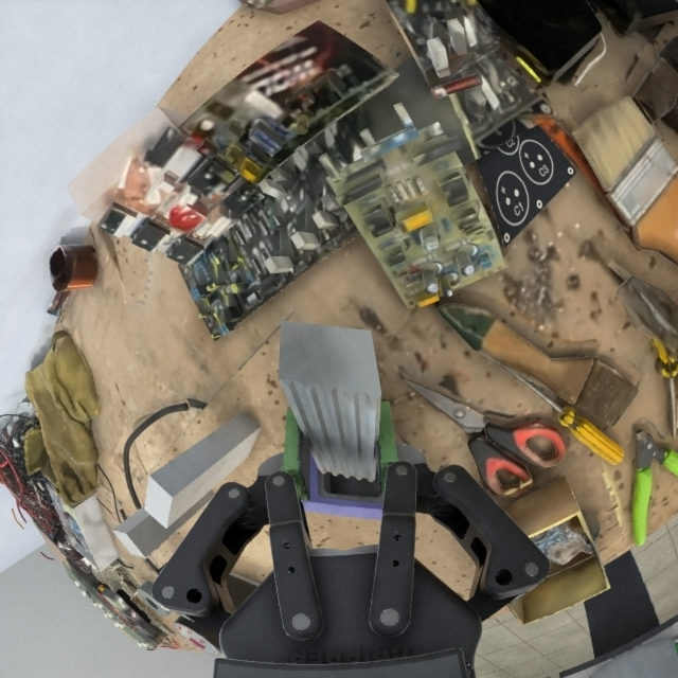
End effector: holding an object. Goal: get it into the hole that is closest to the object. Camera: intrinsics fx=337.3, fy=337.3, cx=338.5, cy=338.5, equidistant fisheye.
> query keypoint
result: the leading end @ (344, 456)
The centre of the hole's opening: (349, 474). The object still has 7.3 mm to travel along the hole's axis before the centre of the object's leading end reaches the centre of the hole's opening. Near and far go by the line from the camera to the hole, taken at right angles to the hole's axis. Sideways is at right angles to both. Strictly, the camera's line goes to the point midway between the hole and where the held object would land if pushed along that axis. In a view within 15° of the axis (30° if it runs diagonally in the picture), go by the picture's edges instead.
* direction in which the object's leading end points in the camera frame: [0.08, 0.62, 0.78]

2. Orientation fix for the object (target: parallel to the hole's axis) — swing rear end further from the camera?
yes

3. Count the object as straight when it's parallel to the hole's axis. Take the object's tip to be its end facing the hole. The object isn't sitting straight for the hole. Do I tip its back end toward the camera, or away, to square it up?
Away
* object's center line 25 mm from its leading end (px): (342, 442)
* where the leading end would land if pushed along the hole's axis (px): (347, 461)

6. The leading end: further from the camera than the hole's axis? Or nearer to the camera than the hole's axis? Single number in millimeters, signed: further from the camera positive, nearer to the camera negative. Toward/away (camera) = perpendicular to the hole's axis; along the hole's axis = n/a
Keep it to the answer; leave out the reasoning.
9.4

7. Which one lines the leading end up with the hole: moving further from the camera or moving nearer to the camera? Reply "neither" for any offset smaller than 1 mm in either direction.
nearer
